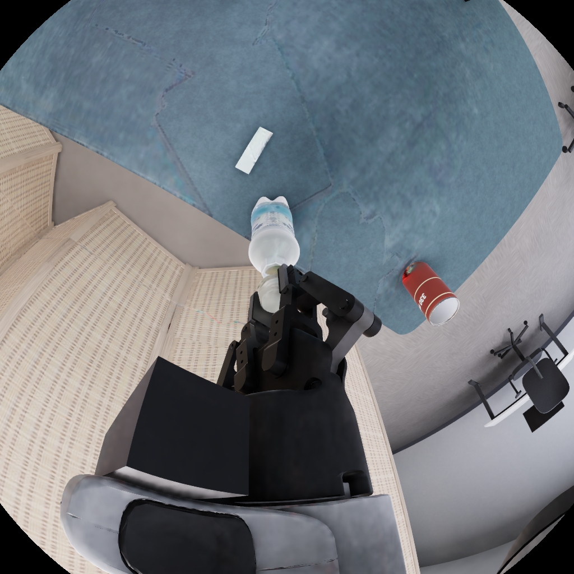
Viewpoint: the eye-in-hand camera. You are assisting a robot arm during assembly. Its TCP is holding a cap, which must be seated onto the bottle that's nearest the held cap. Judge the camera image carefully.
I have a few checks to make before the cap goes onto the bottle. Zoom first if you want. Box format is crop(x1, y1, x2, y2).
crop(210, 230, 310, 330)
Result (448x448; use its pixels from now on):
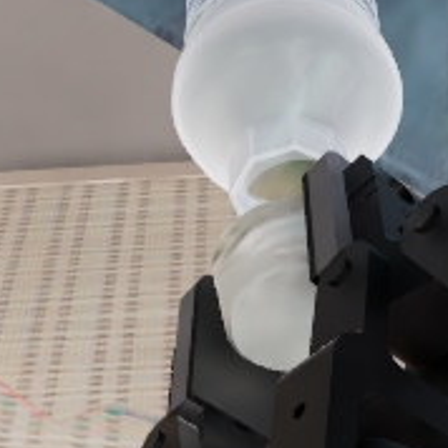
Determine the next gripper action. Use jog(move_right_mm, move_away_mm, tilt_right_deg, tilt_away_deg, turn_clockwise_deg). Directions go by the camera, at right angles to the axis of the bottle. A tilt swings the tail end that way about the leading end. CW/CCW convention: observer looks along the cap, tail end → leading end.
jog(0.8, 2.2, -6, -7, 0)
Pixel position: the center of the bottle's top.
(290, 196)
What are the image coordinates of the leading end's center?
(292, 258)
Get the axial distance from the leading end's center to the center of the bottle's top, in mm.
24.8 mm
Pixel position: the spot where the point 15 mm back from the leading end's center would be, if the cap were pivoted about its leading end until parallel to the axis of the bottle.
(297, 306)
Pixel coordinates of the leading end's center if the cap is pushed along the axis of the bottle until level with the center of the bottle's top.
(285, 188)
